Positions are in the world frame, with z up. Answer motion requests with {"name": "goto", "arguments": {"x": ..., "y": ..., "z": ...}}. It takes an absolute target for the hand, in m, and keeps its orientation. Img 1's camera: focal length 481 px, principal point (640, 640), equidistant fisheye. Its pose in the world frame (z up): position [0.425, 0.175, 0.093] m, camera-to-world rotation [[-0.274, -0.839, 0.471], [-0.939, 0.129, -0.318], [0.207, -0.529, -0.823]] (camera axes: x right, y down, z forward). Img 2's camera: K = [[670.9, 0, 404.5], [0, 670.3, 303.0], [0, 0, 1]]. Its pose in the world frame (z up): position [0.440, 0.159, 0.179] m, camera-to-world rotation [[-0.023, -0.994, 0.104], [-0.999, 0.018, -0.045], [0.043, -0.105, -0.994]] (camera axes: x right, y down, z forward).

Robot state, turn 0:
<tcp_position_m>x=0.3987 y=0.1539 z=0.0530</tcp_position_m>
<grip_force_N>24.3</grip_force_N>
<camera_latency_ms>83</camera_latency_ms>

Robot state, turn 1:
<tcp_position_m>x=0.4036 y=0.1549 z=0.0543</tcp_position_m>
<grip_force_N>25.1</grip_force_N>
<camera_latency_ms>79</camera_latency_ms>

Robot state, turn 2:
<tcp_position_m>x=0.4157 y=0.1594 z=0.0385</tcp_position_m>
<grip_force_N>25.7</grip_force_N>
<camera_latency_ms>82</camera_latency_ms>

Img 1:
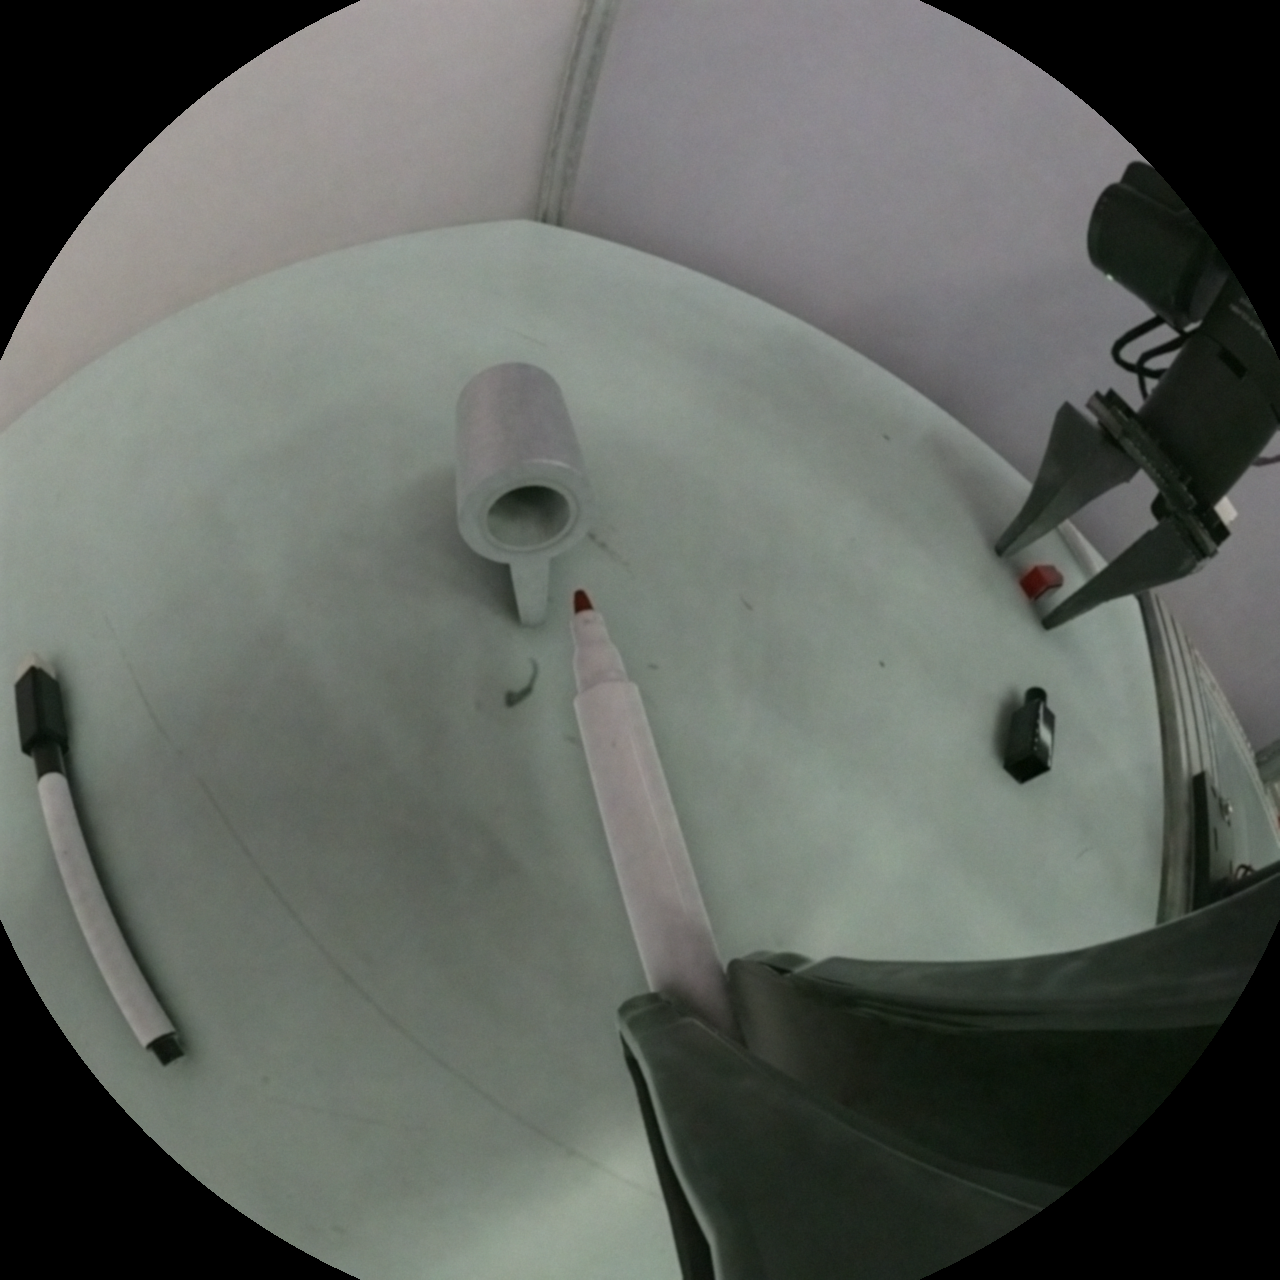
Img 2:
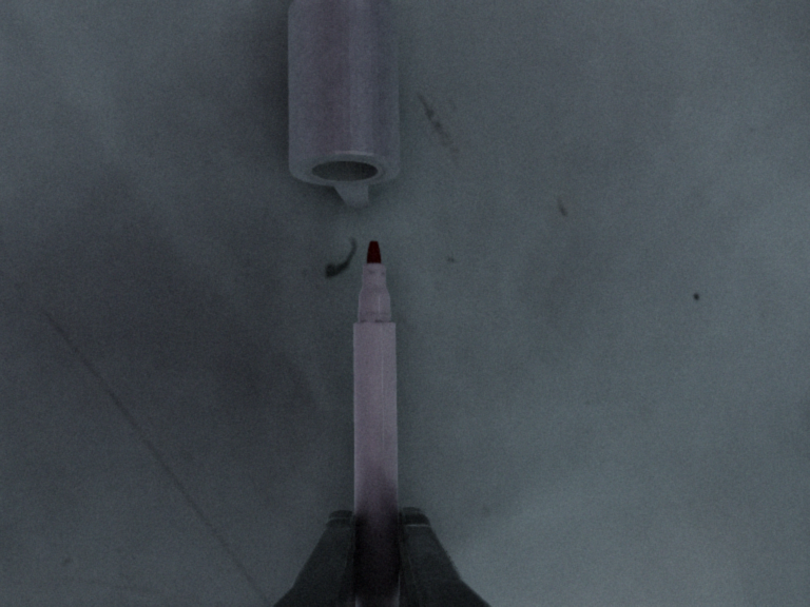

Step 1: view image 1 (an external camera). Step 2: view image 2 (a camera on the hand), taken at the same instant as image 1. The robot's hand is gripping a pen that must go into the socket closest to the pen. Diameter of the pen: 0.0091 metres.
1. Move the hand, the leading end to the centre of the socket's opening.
{"name": "goto", "arguments": {"x": 0.4308, "y": 0.1654, "z": 0.0409}}
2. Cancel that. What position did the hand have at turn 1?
x=0.4036 y=0.1549 z=0.0543
